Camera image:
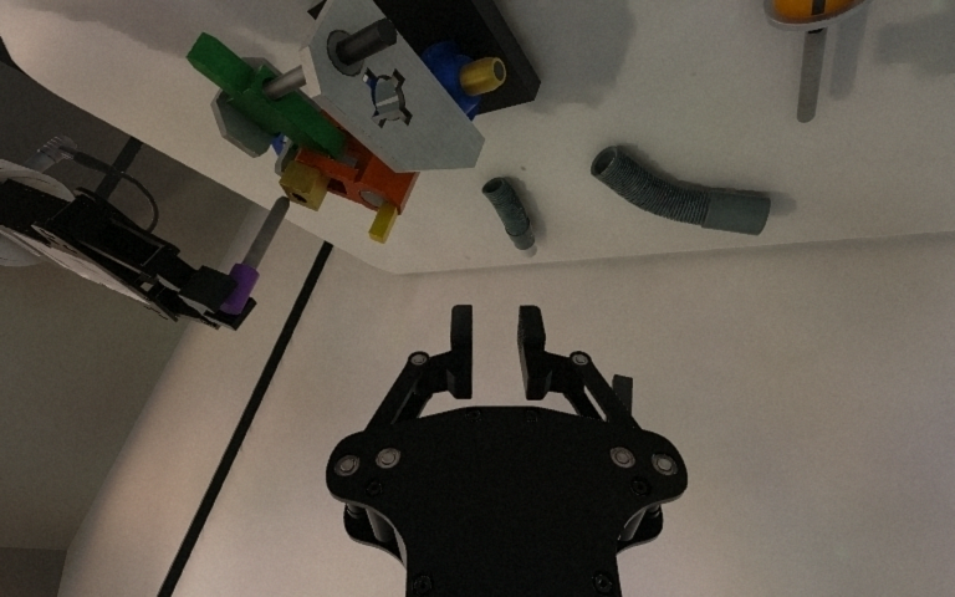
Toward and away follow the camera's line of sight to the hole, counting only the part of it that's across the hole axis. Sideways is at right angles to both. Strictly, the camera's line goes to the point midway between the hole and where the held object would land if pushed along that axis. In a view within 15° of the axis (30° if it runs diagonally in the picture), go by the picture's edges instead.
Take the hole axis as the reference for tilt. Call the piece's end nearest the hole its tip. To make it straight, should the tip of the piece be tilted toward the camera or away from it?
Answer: The tip should be tilted 16° toward the camera.

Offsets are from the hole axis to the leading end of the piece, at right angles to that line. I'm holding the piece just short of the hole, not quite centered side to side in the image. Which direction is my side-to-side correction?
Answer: Rightward.
